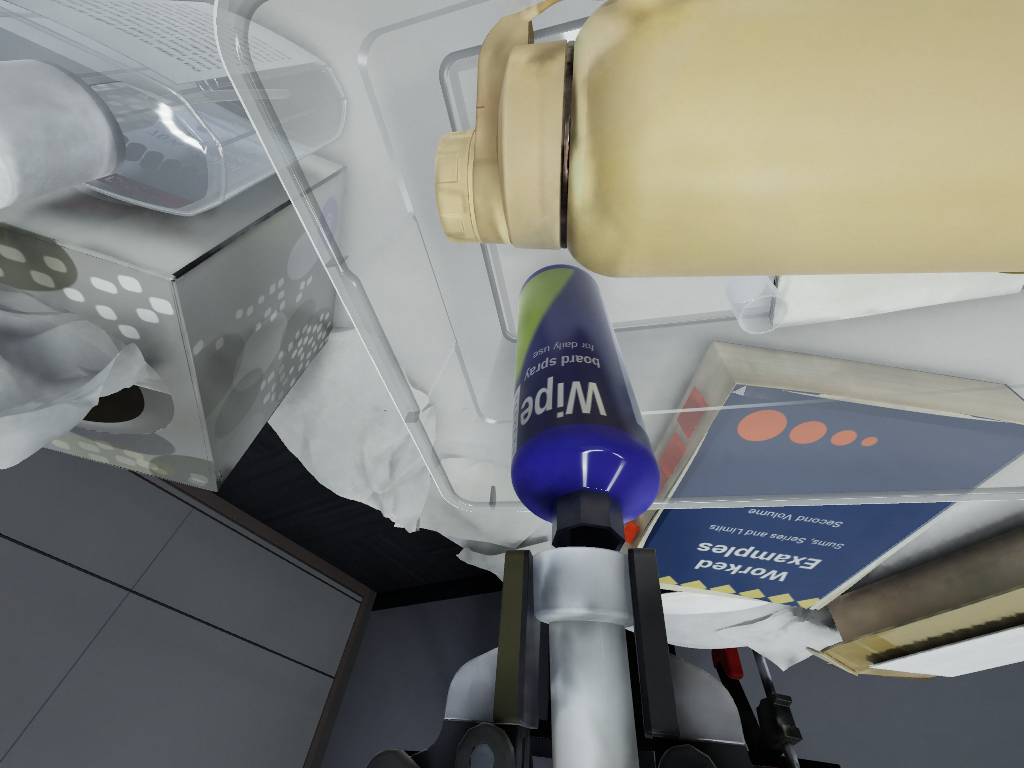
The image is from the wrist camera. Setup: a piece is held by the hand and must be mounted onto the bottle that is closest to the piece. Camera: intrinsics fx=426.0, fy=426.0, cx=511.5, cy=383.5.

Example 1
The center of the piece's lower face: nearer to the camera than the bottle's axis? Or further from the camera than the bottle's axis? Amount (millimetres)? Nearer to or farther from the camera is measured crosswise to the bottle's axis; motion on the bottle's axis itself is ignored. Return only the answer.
Nearer, 7.9 mm
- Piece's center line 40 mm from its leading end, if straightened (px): (586, 742)
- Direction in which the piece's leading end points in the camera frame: [0.06, -0.81, 0.59]

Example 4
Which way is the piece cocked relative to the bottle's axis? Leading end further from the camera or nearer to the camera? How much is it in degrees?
Nearer, 13 degrees

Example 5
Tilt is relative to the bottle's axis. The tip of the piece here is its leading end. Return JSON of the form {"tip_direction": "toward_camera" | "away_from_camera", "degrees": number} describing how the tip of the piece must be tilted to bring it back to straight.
{"tip_direction": "away_from_camera", "degrees": 13}
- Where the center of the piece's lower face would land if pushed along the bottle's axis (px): (581, 528)
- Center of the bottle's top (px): (587, 542)
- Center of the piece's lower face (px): (582, 560)
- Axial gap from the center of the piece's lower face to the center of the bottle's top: 9.7 mm

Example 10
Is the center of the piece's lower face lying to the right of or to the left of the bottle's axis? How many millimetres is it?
Left, 1.8 mm

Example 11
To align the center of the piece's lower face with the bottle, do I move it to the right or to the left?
Right
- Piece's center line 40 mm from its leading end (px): (587, 745)
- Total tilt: 13 degrees
